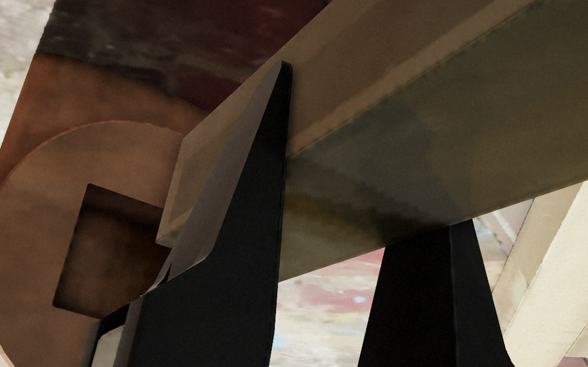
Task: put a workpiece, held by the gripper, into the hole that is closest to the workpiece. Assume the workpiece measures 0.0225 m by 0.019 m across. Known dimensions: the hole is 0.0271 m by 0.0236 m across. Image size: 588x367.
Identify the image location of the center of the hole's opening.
(140, 263)
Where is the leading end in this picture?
(229, 210)
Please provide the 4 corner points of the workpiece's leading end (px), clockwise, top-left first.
(182, 138), (297, 182), (277, 283), (154, 243)
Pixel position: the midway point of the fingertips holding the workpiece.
(356, 96)
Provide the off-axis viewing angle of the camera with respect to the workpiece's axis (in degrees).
27
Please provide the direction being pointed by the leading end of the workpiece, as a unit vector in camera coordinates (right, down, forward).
[-0.42, 0.29, 0.86]
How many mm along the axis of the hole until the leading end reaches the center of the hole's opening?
21 mm
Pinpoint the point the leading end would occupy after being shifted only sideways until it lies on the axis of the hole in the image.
(182, 237)
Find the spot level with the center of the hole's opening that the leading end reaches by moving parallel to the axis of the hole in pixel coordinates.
(183, 239)
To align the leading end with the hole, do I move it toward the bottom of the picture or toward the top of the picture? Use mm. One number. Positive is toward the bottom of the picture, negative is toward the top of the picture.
6
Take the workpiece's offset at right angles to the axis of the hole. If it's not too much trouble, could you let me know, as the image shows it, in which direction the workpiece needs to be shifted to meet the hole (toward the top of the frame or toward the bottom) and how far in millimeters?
Toward the bottom of the frame, 6 mm
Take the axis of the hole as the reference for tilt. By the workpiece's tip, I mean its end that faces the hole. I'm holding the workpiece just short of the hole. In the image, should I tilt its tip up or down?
Down
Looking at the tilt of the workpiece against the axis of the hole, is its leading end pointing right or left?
Right
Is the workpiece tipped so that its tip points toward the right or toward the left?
Its tip points toward the right.
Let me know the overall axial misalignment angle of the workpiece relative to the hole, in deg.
3
